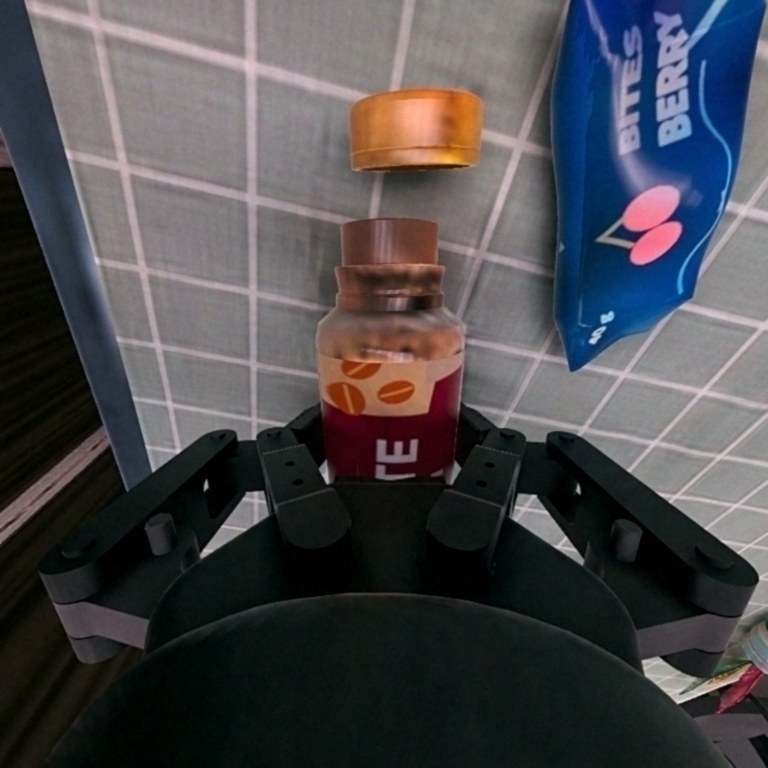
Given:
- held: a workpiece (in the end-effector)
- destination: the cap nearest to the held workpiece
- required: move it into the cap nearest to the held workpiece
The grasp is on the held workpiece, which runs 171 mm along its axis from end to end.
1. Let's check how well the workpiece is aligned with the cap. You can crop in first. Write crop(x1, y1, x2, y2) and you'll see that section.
crop(150, 90, 590, 530)
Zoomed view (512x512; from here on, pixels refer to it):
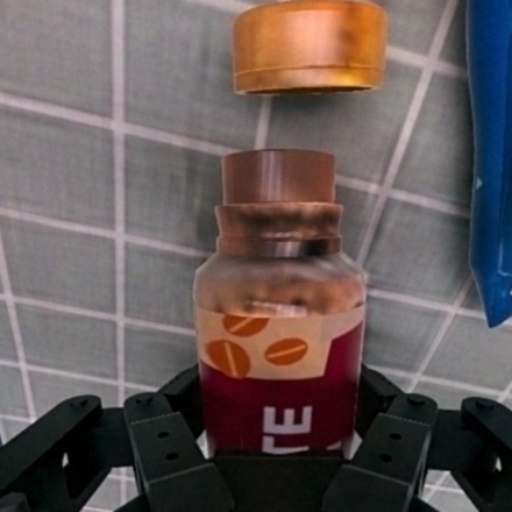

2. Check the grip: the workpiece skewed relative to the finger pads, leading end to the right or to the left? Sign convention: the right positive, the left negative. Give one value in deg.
-0.2

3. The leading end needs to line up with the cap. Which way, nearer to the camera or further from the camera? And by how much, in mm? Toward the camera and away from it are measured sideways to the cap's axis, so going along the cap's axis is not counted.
Unclear from this view: somewhere between 6 mm nearer and 14 mm further. A closer look or another angle would help.

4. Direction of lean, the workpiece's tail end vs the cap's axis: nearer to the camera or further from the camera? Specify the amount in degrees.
13.0° nearer

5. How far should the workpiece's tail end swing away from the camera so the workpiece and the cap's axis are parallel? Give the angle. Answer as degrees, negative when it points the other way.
13.0
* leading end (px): (278, 158)
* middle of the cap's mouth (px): (307, 90)
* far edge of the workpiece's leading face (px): (280, 165)
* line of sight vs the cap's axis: 87.6°
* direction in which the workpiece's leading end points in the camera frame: [-0.01, -0.95, -0.33]
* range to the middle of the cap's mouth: 11.6 cm
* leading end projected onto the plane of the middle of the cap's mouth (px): (277, 92)
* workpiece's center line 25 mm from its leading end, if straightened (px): (279, 244)
